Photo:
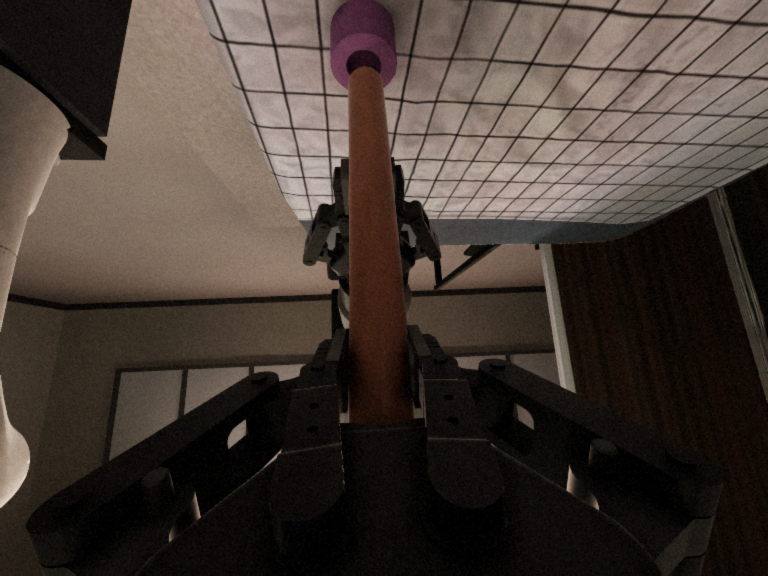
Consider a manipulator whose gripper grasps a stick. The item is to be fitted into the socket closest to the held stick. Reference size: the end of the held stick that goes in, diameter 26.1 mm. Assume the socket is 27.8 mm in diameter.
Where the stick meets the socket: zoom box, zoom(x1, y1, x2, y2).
zoom(230, 0, 450, 220)
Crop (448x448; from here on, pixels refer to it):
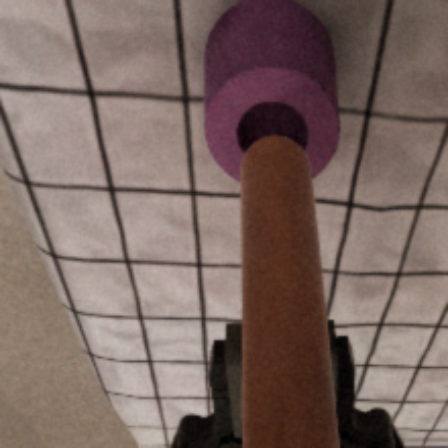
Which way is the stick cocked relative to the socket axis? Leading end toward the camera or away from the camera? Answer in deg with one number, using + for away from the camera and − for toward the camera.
+15
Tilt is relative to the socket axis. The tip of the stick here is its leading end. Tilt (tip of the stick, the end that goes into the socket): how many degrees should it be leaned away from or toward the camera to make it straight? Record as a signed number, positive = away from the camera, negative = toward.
-15°
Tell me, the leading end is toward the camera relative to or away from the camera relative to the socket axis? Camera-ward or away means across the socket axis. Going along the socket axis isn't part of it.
Toward
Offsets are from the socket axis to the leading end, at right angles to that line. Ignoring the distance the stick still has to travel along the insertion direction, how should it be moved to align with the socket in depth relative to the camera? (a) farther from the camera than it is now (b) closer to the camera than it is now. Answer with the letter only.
a
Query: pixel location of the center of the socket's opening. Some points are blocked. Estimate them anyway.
(272, 136)
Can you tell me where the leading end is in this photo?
(275, 171)
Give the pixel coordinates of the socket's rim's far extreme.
(274, 167)
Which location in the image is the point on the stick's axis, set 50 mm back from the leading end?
(279, 258)
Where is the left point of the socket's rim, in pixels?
(236, 136)
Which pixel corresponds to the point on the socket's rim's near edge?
(271, 101)
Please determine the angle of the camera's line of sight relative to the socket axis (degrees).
41 degrees
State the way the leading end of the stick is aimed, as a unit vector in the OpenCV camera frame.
[-0.05, -0.88, 0.48]
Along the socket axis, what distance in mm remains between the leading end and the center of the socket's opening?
25.9 mm
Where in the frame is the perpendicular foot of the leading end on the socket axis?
(274, 191)
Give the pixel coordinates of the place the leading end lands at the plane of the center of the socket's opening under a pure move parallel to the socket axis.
(273, 115)
